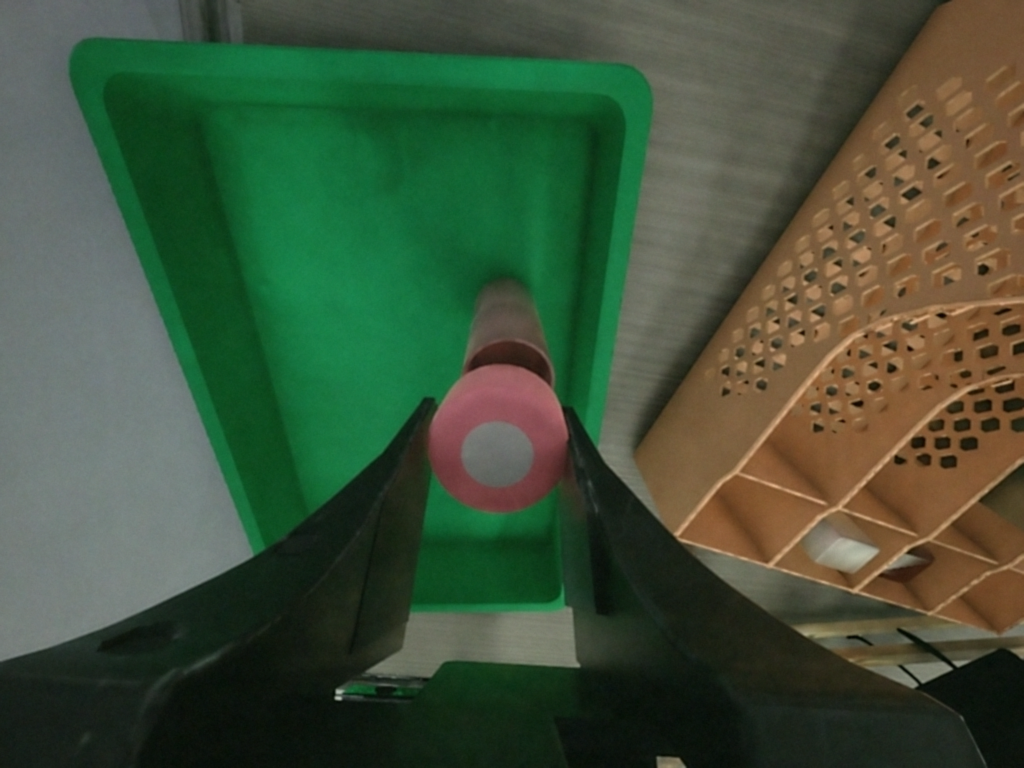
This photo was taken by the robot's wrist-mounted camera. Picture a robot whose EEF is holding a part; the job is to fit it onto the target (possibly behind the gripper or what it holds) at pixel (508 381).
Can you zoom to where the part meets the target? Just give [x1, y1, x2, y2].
[350, 270, 620, 540]
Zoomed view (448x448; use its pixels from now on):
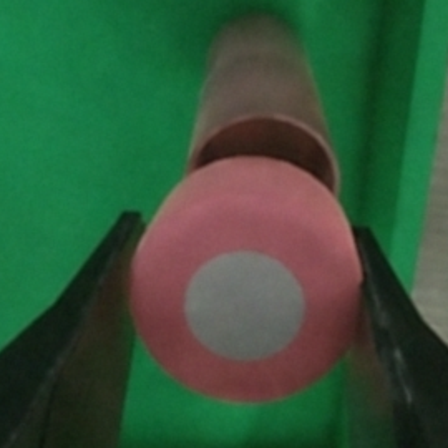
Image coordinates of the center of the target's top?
(262, 185)
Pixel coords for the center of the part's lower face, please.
(251, 255)
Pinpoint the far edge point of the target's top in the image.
(264, 251)
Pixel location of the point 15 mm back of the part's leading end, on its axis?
(247, 284)
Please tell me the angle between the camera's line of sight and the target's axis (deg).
27
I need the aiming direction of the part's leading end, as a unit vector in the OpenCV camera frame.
[0.02, -0.28, 0.96]
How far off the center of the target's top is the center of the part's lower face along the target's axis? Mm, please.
35 mm
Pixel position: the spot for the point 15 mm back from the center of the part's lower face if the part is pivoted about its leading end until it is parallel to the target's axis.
(251, 297)
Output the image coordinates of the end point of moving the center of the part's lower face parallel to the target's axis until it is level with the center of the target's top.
(250, 183)
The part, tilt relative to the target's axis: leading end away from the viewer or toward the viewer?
away
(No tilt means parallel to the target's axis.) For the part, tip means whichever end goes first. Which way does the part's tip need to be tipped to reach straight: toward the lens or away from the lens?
Toward the lens, by 11°.
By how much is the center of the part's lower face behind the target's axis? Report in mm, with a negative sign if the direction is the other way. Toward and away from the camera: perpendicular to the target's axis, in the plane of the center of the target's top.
-1
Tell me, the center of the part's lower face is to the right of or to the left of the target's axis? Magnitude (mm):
3 mm left
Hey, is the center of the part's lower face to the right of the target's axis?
no
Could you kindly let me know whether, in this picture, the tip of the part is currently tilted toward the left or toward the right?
The tip is tilted toward the right.
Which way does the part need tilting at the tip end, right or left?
Left
